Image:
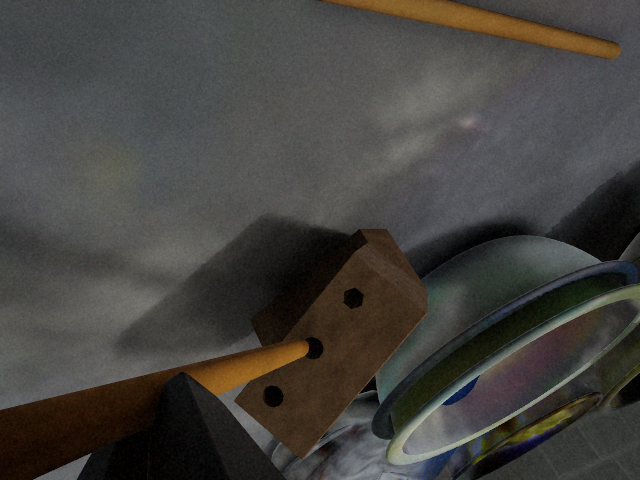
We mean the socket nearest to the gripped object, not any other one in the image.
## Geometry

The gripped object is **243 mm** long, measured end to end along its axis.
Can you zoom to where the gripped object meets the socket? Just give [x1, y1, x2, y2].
[250, 310, 350, 410]
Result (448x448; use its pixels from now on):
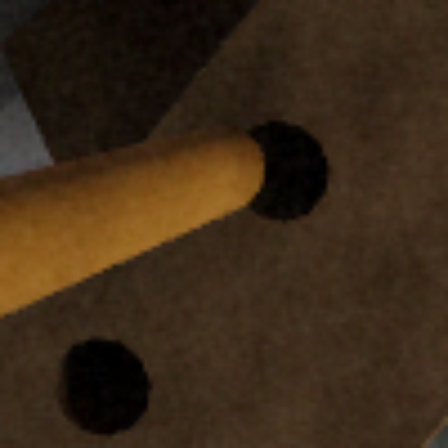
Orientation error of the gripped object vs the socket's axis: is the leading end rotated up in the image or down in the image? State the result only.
Down
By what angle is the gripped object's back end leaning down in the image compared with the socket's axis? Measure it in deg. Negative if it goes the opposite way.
-10
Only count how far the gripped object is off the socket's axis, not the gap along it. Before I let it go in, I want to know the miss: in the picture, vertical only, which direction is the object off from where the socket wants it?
Up
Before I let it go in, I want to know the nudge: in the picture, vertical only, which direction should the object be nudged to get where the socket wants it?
Down
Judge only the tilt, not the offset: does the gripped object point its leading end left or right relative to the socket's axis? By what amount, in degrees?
1 degree left
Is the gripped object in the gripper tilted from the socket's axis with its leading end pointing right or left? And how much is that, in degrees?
1 degree left
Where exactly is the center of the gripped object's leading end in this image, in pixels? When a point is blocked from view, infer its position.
(227, 166)
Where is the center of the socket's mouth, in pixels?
(279, 171)
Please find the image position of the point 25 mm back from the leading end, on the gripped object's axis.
(158, 190)
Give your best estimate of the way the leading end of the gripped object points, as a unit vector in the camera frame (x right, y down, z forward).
[0.16, 0.11, 0.98]
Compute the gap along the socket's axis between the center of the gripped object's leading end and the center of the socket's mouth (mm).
3.2
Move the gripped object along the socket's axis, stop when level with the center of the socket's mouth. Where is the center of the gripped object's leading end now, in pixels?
(235, 156)
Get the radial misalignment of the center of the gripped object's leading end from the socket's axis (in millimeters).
3.6
